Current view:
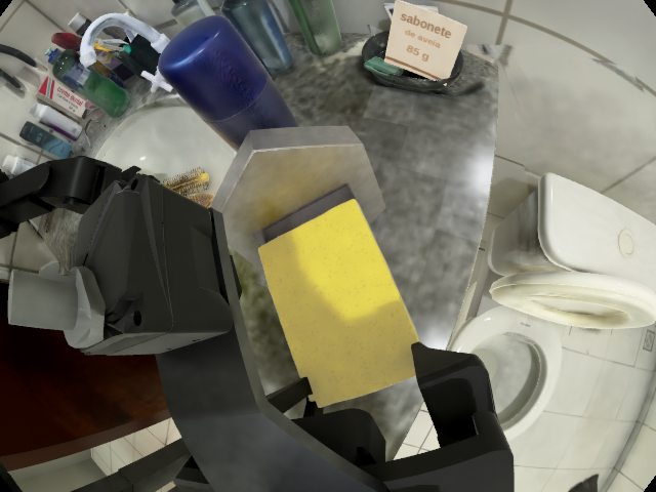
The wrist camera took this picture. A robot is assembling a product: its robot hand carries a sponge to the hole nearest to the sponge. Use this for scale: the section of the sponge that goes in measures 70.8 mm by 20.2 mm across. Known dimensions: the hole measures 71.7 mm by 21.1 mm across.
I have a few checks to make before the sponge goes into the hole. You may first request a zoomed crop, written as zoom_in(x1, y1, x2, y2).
zoom_in(170, 80, 480, 390)
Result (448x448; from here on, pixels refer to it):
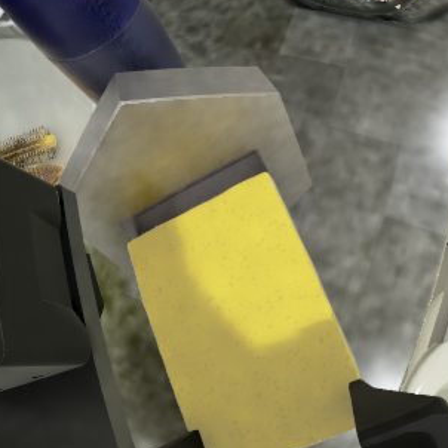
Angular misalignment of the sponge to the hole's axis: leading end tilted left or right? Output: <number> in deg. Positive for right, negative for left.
-1
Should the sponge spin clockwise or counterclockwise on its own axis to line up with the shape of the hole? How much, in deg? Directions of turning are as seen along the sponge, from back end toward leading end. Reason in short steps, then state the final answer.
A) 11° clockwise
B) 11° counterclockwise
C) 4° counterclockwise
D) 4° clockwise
Across its leading end, its midline runs from [135, 246] to [271, 176]
Matched to the hole, that would run from [133, 245] to [272, 178]
So it's rolled about 4° counterclockwise
Answer: D
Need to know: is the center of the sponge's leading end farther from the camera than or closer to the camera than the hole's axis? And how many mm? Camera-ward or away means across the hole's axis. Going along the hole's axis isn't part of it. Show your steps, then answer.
Leading end at [200, 212], hole at [194, 199]
Gap along the axis ≈ 7.3 mm
Pushed straight in, it lands at [196, 201]
Its miss has a component of 2.5 px farther from the camera
Scale that way ≈ 1.53 px/mm
Offset = 2.5 / 1.53 = 1.6 mm
Answer: Farther, 1.6 mm
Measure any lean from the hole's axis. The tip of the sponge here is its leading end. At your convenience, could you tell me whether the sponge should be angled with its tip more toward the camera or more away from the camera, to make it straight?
Away
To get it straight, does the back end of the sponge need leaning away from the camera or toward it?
Toward the camera
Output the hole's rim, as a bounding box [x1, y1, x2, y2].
[115, 146, 271, 246]
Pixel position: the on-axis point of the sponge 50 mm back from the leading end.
[240, 318]
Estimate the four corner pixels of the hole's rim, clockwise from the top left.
[115, 224], [257, 146], [271, 176], [140, 246]
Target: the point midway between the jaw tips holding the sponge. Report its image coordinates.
[282, 416]
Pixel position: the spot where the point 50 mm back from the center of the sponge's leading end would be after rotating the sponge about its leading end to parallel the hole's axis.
[234, 308]
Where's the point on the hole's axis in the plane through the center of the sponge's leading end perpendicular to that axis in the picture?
[198, 210]
